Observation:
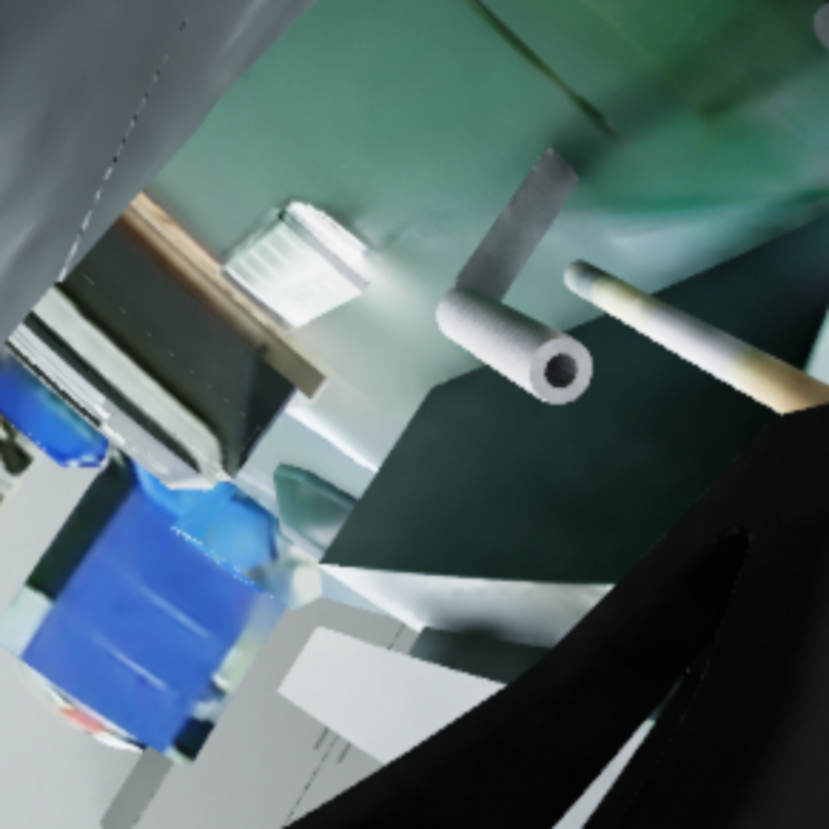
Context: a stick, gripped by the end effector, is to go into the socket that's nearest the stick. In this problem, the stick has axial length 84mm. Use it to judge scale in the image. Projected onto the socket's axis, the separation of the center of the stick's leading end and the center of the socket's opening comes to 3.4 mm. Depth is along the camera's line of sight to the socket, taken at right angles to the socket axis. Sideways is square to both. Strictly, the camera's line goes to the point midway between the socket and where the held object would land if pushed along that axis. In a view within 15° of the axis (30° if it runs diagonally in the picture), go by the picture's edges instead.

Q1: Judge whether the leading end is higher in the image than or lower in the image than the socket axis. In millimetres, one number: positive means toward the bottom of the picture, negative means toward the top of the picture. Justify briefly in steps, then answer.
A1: Leading end at (578,275), socket at (561,371)
Gap along the axis ≈ 3.4 mm
Pushed straight in, it lands at (569,272)
Its miss has a component of 93.2 px toward the top of the picture
Scale that way ≈ 6.47 px/mm
Offset = 93.2 / 6.47 = 14.4 mm
Final answer: -14.4
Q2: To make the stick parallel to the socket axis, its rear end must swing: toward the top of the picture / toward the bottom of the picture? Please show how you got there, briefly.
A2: Leading end at (578,275)
50 mm back along its center line: (757,374)
If it were straight, that would be at (777,343)
The difference has a component of 36.4 px toward the bottom of the picture
At about 9.35 px/mm, that's 36.4 / 9.35 = 3.9 mm
Its rear end leans asin(3.9 / 50) = 4° that way, so its leading end points toward the top of the picture
Final answer: up
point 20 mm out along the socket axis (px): (620,404)
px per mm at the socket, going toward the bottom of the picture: 6.4
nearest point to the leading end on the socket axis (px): (570,376)
